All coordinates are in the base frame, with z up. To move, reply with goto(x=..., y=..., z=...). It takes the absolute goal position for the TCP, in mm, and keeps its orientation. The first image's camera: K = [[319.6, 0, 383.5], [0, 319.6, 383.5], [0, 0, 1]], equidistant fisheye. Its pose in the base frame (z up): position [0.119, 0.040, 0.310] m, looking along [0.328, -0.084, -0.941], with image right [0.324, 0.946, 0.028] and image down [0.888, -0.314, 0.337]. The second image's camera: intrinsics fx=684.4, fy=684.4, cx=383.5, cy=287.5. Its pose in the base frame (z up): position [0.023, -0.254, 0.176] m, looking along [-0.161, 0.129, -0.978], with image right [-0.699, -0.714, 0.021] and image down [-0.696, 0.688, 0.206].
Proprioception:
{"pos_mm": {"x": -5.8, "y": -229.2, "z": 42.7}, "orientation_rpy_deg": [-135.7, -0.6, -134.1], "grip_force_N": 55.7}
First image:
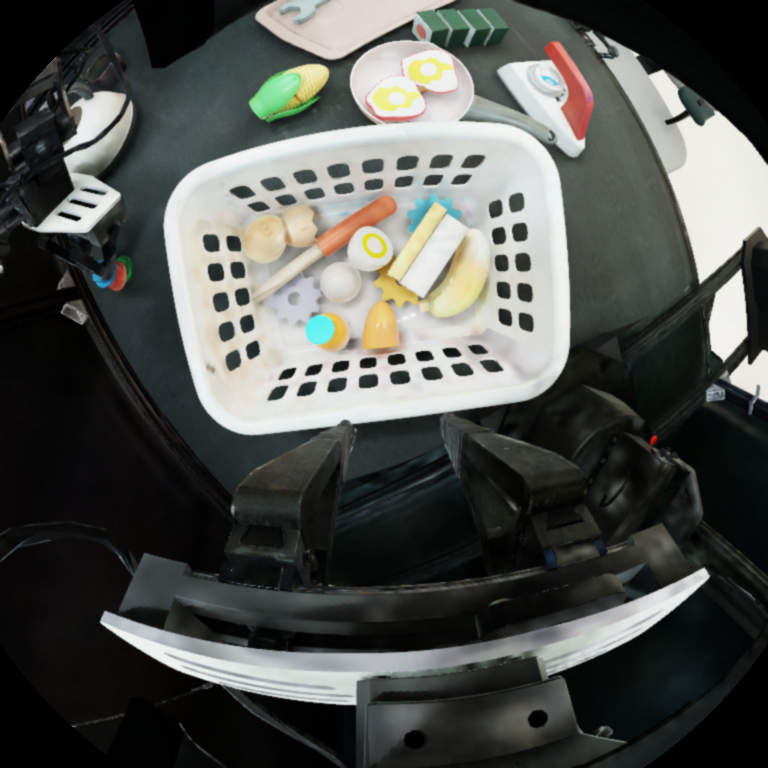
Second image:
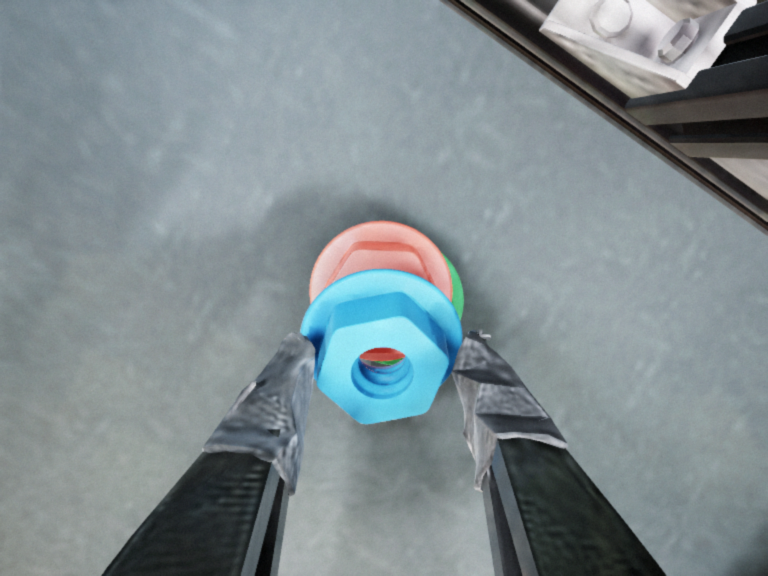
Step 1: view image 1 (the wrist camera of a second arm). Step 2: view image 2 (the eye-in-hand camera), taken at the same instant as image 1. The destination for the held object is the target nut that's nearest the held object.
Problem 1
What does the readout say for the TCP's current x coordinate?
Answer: -5.8 mm
